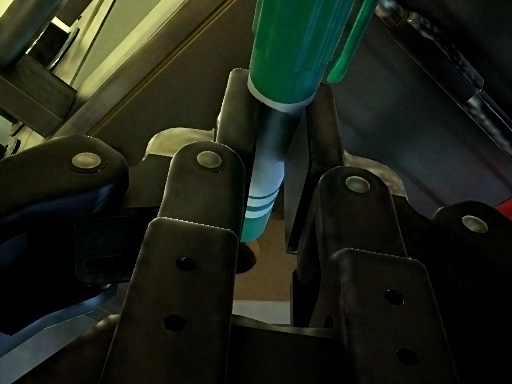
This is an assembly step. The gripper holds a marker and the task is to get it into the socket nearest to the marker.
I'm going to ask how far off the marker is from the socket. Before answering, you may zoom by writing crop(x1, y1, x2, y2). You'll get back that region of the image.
crop(130, 130, 340, 340)
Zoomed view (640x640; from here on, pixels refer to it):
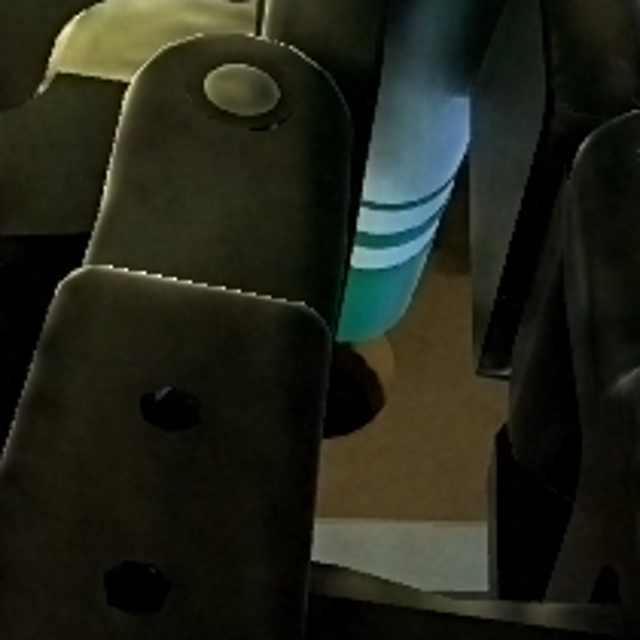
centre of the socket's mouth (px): (319, 366)
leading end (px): (346, 279)
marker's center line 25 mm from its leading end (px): (371, 187)
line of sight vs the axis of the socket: 22.7 degrees
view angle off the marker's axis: 21.3 degrees
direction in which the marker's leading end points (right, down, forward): [-0.12, 0.39, 0.91]
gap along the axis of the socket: 14.5 mm
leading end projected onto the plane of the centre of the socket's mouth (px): (331, 332)

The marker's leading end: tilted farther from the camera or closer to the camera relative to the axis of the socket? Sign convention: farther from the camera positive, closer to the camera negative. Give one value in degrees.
+4.2

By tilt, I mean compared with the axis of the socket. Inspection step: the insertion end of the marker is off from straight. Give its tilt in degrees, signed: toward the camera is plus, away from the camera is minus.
-4.2°

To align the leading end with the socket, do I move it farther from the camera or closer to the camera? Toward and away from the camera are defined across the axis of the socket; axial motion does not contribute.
closer

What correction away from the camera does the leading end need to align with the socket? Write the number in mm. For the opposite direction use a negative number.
-4.5
